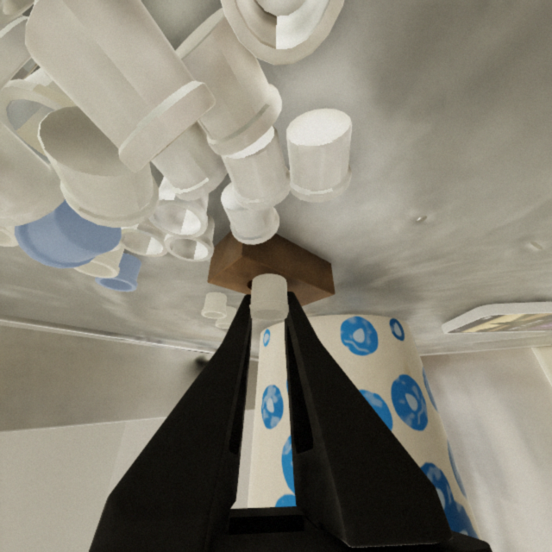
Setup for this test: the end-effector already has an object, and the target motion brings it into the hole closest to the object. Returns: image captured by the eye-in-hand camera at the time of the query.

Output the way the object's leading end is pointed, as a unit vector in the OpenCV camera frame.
[-0.01, -0.88, 0.47]
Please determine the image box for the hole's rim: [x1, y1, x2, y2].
[247, 278, 281, 292]
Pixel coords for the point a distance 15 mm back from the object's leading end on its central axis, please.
[269, 310]
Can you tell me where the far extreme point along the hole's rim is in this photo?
[264, 292]
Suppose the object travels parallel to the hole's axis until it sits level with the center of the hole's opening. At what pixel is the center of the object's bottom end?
[269, 278]
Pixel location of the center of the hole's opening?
[264, 285]
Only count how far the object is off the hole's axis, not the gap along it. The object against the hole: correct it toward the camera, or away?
away
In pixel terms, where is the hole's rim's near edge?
[264, 277]
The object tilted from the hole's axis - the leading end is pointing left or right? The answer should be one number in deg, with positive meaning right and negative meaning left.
-1
